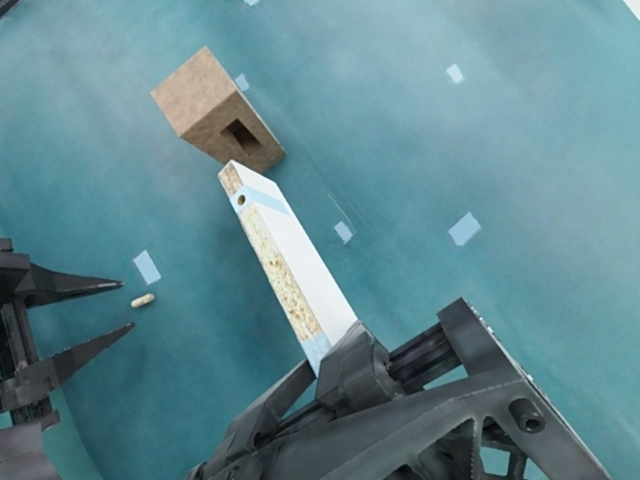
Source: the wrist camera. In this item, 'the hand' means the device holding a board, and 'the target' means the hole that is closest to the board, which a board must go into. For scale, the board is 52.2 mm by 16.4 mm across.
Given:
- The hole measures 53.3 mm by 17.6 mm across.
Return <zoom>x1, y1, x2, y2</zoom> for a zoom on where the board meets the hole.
<zoom>180, 110, 490, 420</zoom>
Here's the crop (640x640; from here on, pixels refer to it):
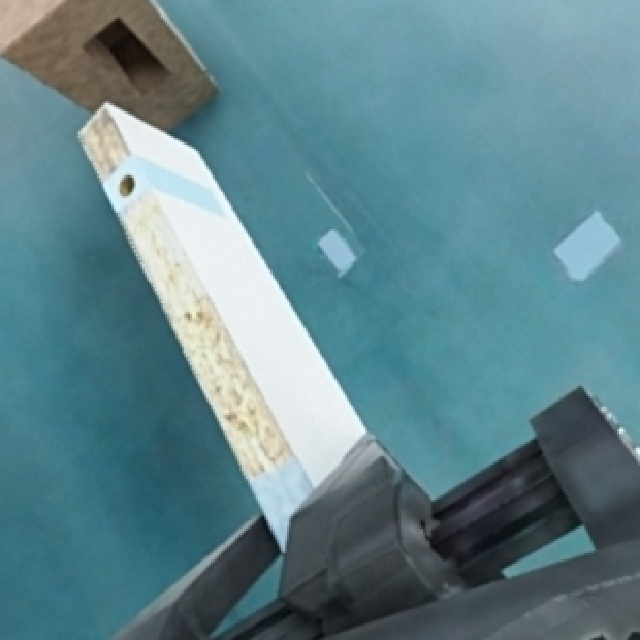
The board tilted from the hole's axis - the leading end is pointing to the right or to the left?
right
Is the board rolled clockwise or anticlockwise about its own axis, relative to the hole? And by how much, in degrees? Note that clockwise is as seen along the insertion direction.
12° anticlockwise
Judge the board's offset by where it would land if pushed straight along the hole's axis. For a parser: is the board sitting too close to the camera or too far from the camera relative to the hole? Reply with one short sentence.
It is too far from the camera.
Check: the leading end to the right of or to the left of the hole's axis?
left
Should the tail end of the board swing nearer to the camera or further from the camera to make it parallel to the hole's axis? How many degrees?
16° further
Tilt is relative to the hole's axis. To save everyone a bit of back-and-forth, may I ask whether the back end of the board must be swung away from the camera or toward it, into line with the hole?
Away
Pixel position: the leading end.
[142, 143]
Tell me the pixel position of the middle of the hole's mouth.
[131, 62]
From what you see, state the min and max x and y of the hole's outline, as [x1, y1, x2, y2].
[80, 16, 172, 98]
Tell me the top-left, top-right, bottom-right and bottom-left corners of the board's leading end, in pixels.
[106, 103], [196, 151], [171, 175], [78, 134]
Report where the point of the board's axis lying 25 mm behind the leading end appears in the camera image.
[167, 187]
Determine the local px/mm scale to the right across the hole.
2.5
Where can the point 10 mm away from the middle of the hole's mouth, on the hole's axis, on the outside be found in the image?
[144, 81]
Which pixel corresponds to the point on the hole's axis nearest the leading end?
[169, 117]
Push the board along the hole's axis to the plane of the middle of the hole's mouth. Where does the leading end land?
[105, 89]
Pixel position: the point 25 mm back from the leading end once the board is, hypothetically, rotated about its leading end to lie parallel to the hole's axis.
[175, 192]
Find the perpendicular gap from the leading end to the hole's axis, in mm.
15.9
